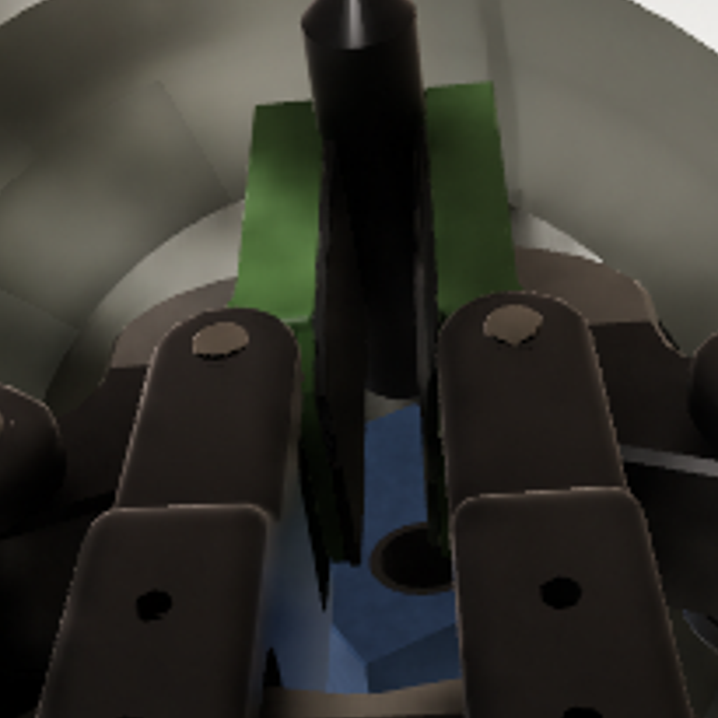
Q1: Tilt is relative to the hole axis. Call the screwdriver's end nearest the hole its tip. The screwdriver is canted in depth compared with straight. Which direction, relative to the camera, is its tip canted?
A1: Away from the camera

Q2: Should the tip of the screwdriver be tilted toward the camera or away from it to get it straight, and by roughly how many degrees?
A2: Toward the camera, 15°
